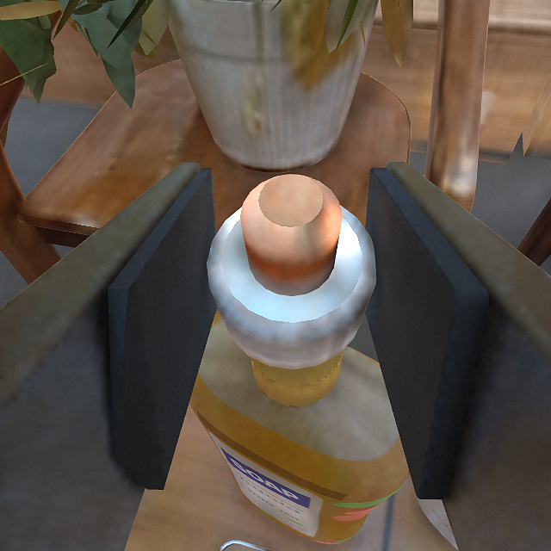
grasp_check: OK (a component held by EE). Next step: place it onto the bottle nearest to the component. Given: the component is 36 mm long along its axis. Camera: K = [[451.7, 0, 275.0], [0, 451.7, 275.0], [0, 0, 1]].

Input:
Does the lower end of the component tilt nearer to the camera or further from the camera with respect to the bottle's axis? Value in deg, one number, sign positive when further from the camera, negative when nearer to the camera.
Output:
9
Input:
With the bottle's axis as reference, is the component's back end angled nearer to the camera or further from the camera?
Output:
Nearer
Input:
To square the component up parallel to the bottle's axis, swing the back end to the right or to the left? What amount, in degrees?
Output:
0 degrees
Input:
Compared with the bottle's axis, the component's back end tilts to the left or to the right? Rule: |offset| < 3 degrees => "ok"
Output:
ok
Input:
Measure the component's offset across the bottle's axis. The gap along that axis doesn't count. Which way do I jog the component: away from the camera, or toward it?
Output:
away
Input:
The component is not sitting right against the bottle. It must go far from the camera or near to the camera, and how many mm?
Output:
Far from the camera, by 1.7 mm.
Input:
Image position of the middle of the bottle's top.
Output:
(295, 338)
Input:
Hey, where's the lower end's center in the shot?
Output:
(292, 298)
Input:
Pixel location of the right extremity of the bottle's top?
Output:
(344, 337)
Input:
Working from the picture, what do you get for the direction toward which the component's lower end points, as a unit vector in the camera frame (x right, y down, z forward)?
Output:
[0.04, 0.44, 0.90]
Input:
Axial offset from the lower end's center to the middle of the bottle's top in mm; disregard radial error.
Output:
22.5 mm
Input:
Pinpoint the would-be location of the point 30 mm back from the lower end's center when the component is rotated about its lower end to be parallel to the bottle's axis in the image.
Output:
(288, 199)
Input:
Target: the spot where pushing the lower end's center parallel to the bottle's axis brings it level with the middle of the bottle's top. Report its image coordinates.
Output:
(293, 345)
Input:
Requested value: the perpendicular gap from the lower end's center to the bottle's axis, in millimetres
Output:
1.8 mm
